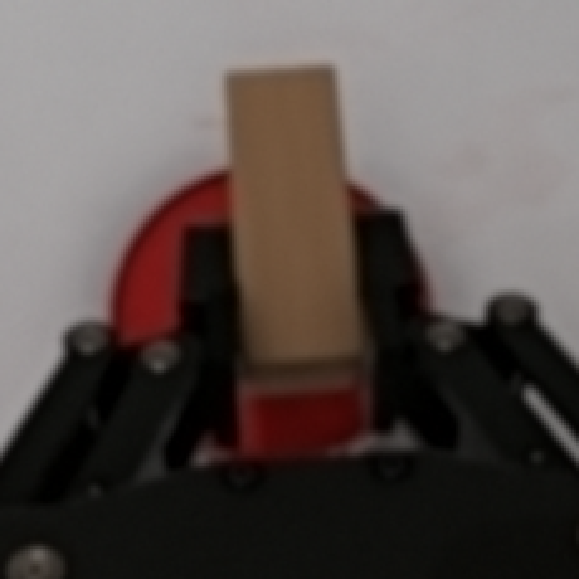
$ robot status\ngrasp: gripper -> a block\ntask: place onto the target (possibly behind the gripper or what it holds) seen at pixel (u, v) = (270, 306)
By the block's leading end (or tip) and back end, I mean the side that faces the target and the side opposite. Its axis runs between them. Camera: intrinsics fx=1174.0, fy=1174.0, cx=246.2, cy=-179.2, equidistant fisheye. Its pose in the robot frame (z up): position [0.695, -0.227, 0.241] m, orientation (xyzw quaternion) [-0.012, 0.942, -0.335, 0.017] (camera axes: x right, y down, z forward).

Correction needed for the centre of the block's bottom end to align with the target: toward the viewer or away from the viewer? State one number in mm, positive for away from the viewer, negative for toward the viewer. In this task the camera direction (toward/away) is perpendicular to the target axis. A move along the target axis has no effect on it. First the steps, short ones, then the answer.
Leading end at (289, 260), target at (270, 306)
Gap along the axis ≈ 39.7 mm
Pushed straight on, it lands at (287, 320)
Its miss has a component of 14.0 px toward the viewer
Scale that way ≈ 4.81 px/mm
Offset = 14.0 / 4.81 = 2.9 mm
Answer: +2.9

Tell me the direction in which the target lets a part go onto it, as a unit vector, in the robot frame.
[0.00, 0.00, -1.00]

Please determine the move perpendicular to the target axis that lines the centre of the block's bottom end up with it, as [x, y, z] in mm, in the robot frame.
[3.4, -2.8, 0.0]

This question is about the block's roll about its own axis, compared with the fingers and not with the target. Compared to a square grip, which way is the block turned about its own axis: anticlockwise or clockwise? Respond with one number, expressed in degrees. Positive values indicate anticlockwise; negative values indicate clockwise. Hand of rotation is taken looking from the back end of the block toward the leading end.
+1

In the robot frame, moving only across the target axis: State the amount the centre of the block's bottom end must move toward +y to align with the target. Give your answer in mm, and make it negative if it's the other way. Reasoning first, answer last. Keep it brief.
Move to the right ≈ -3.3 mm, along [-1.00, -0.02, 0.00]
Move away from the viewer ≈ 2.9 mm, along [0.02, -1.00, 0.00]
y: -3.3 × -0.02 + 2.9 × -1.0 = -2.8 mm
Answer: -2.8

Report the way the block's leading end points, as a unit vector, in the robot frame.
[0.00, -0.05, -1.00]

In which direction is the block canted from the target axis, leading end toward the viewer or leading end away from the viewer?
Away

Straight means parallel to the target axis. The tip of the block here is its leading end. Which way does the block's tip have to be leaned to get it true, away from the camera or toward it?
Toward

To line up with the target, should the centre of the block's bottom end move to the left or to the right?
Left
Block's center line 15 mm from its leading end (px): (290, 235)
